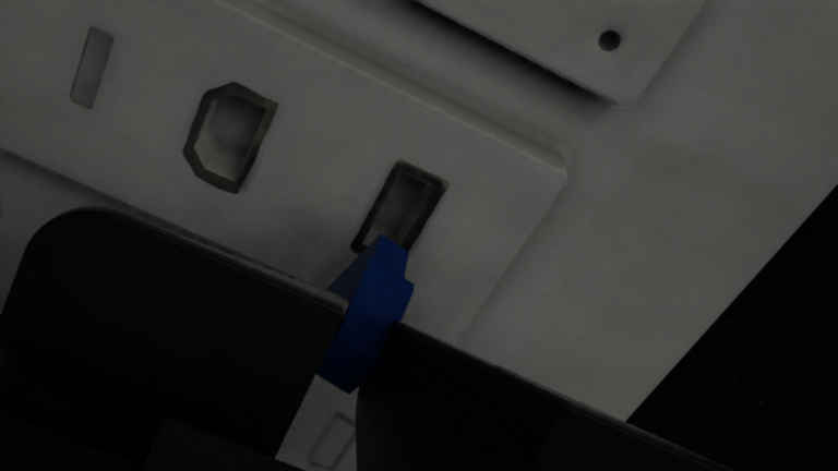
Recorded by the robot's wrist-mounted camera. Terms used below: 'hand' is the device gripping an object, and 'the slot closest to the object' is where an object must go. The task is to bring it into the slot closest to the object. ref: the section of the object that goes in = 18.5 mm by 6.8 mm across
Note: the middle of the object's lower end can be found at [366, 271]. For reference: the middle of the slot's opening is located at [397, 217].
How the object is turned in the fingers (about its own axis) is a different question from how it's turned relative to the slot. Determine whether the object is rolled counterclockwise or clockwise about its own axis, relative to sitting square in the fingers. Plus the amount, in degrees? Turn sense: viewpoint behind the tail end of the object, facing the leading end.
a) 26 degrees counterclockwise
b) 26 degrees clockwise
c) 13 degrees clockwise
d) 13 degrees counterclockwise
c

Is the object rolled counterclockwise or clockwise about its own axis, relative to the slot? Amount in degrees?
11 degrees clockwise

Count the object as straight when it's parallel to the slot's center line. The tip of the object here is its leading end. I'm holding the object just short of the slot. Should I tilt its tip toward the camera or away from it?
Away from the camera.

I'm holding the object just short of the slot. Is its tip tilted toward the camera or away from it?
Toward the camera.

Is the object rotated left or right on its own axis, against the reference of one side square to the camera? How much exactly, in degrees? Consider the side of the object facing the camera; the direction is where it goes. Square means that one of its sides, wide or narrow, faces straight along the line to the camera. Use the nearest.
25 degrees right

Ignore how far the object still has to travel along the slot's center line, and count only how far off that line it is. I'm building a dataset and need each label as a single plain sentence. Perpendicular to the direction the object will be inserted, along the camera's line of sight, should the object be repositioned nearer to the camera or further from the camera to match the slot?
It should be repositioned nearer to the camera.

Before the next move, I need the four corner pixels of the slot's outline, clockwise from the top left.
[402, 171], [436, 188], [393, 260], [360, 245]

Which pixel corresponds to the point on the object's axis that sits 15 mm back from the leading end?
[353, 322]

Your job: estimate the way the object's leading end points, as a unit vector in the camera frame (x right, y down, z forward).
[0.10, -0.58, 0.81]

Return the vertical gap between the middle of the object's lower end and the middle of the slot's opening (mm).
11.3

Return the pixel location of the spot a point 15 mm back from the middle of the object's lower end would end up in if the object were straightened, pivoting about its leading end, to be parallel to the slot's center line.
[356, 318]

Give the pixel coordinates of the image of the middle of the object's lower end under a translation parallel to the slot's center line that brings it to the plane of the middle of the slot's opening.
[373, 240]

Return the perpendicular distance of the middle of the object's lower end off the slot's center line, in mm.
7.7
